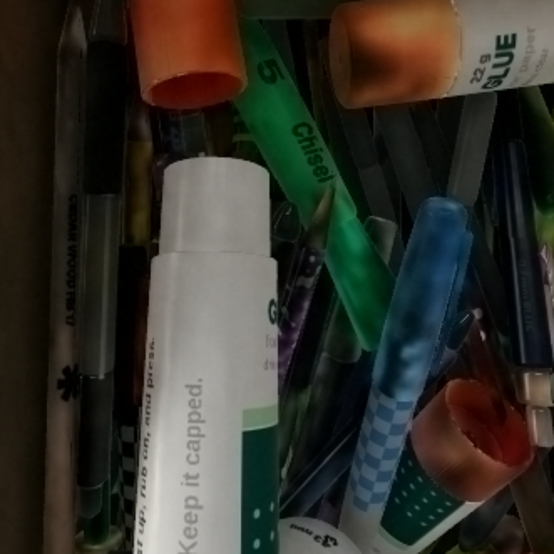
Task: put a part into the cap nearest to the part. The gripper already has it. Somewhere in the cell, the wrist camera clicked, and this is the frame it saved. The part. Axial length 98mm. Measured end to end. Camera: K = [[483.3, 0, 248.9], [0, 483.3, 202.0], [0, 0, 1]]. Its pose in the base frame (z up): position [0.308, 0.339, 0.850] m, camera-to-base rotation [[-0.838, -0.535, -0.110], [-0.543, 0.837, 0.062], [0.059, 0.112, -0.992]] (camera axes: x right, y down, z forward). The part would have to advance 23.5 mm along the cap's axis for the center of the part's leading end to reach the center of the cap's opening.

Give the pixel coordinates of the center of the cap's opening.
(195, 91)
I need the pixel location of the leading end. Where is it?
(217, 175)
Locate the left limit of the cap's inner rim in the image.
(146, 98)
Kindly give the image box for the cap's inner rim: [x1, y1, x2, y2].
[146, 72, 242, 107]
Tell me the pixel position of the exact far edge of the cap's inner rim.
(198, 106)
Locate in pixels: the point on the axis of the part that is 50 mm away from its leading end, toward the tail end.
(210, 418)
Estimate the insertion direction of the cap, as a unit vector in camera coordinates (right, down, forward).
[-0.16, -0.98, 0.10]
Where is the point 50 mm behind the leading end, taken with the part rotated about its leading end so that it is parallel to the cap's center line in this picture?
(252, 405)
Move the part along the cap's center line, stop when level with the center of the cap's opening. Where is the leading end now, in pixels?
(201, 75)
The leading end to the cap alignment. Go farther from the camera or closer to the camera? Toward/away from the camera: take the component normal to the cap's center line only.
Farther
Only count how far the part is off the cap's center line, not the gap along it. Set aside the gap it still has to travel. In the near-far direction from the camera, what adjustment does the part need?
Move it farther from the camera.
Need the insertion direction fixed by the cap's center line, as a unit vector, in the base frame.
[0.65, -0.73, -0.22]
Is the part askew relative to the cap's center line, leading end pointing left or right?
Right
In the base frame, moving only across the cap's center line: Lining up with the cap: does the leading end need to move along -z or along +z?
-z
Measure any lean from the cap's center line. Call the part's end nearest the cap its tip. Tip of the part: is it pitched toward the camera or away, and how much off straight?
Away, 9°
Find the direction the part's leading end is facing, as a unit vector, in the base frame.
[0.48, -0.79, -0.38]
